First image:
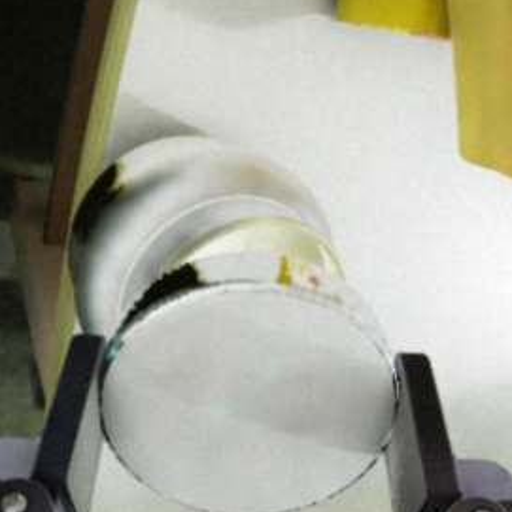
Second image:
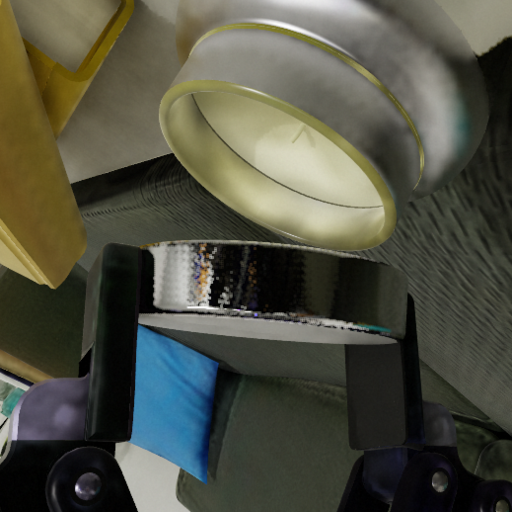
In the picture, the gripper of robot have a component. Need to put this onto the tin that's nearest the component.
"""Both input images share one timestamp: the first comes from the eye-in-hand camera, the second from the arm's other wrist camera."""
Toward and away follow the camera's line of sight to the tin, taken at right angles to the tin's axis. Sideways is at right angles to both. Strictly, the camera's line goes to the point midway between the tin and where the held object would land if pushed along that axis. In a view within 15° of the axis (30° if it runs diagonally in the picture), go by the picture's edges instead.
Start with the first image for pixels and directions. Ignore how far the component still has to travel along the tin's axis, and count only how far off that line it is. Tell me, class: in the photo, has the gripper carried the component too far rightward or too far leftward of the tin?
It has carried it too far leftward.
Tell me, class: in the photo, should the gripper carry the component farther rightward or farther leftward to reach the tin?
It should carry it farther rightward.
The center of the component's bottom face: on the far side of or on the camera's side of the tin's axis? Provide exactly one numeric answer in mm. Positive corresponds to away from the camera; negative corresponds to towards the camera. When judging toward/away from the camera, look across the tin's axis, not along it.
-5.4
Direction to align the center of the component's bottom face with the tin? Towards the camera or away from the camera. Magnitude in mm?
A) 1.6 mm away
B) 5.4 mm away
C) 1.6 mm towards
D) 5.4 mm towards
B
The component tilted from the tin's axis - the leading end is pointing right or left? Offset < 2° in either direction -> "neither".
Right
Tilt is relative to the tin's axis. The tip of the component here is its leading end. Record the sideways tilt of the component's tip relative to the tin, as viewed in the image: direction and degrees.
Right, 21°
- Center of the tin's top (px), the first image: (251, 331)
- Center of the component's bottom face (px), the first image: (248, 380)
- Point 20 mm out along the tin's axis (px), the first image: (287, 373)
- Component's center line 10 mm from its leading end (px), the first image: (248, 409)
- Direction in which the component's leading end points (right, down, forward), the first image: [0.01, -0.44, 0.90]
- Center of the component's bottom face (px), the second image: (266, 272)
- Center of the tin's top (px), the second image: (271, 181)
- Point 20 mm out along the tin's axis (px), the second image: (231, 252)
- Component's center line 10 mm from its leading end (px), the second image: (262, 315)
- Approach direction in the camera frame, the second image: [0.45, -0.85, 0.26]
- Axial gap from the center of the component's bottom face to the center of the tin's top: 19.4 mm
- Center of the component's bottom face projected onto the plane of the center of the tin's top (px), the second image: (302, 204)
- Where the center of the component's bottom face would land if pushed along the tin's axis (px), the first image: (216, 337)
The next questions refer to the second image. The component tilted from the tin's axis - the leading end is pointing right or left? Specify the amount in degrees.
Left, 23°
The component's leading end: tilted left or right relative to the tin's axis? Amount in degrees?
Left, 23°
